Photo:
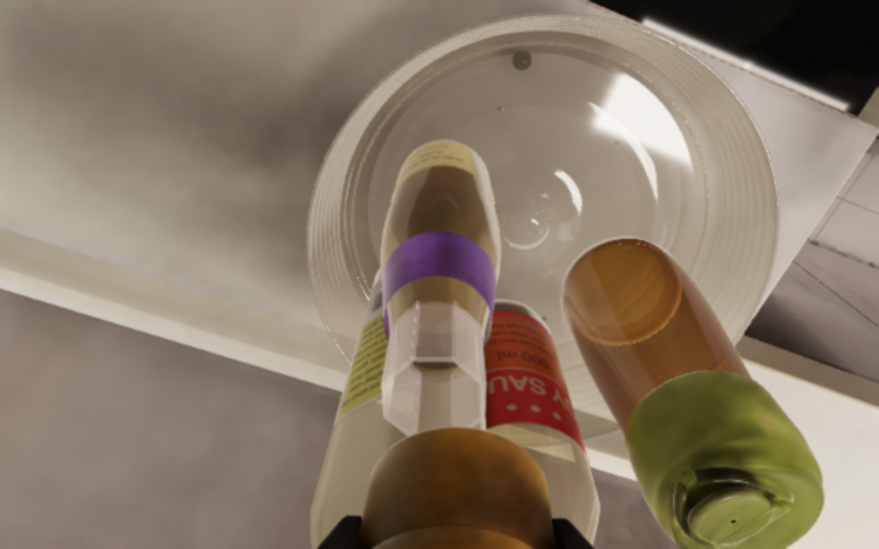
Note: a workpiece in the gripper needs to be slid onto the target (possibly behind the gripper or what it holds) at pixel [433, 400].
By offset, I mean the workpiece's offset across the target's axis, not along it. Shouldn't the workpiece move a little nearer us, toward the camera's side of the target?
No
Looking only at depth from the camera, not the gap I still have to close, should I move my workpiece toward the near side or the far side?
Toward the far side.
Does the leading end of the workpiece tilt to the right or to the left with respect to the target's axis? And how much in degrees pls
Right, 1 degree
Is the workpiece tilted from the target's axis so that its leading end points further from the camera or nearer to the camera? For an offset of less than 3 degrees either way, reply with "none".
Nearer
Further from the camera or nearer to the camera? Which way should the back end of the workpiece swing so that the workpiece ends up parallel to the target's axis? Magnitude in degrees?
Nearer, 5 degrees
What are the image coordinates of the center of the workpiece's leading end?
(457,489)
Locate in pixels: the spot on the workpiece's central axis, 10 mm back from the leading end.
(456,536)
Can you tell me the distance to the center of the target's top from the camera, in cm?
15.3 cm
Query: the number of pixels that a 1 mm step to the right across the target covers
3.9
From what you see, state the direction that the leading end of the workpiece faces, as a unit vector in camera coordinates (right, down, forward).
[0.04, -0.51, 0.86]
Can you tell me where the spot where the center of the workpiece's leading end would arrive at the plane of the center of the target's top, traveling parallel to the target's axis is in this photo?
(456,374)
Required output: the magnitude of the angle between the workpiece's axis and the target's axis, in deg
5 degrees
